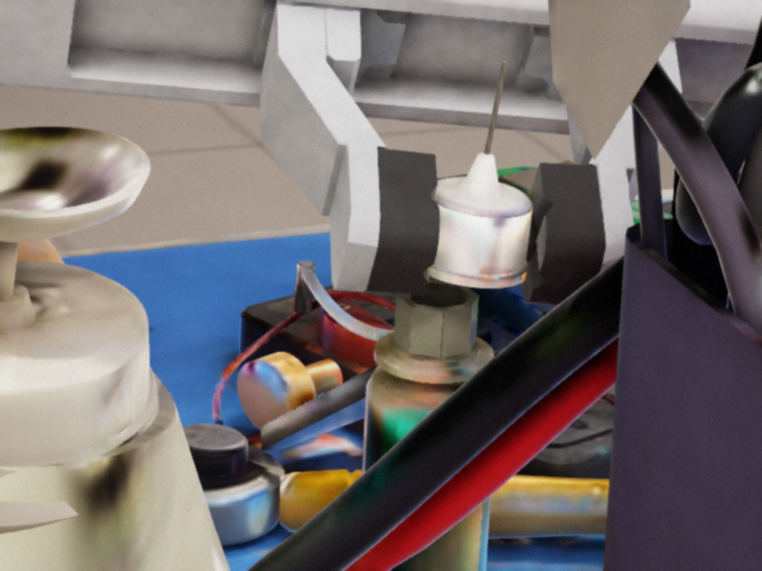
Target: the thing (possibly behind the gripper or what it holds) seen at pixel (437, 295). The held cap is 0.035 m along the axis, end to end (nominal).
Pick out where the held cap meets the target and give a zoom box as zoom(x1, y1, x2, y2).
zoom(170, 0, 620, 450)
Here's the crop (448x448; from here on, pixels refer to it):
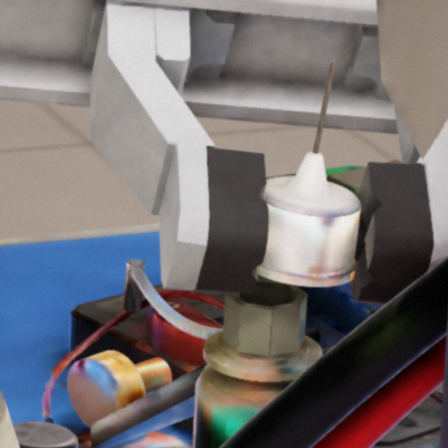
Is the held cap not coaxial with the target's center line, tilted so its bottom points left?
Yes
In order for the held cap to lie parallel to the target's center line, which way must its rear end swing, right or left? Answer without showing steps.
Left
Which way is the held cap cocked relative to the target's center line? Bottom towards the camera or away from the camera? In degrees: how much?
Towards, 1°
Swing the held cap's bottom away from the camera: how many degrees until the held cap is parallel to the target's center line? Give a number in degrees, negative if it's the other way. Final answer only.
1
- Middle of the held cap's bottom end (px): (297, 264)
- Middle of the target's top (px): (266, 293)
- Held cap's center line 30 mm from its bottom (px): (324, 90)
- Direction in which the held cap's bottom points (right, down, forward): [-0.13, 0.92, 0.36]
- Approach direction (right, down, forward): [-0.05, 0.92, 0.38]
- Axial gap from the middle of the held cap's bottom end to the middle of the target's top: 6.4 mm
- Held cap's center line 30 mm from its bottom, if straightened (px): (308, 90)
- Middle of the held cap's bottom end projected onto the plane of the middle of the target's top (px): (295, 299)
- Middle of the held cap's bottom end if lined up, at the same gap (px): (268, 258)
